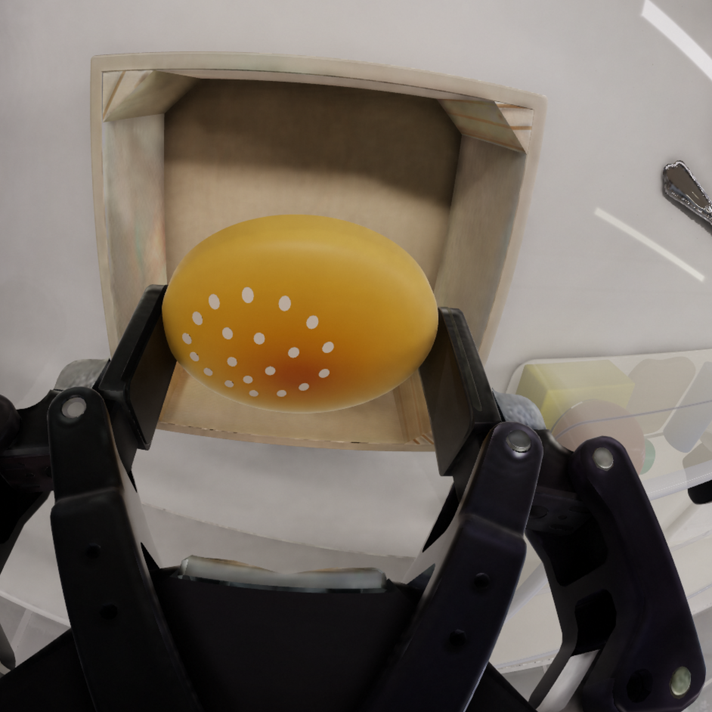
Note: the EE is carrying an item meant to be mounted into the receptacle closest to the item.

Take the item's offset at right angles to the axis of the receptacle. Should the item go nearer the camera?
No
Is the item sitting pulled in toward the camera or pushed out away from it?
Pulled in toward the camera, 1.6 mm.
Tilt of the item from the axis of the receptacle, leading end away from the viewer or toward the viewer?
Toward
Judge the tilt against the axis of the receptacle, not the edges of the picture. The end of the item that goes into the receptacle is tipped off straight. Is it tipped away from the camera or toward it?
toward
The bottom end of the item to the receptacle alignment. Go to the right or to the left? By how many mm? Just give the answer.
Right, 0.5 mm
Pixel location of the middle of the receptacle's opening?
[302, 290]
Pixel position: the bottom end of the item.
[299, 316]
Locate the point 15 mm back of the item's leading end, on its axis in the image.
[297, 365]
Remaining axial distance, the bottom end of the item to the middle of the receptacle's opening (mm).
18.8 mm
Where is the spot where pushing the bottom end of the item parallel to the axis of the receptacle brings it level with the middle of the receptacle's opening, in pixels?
[301, 285]
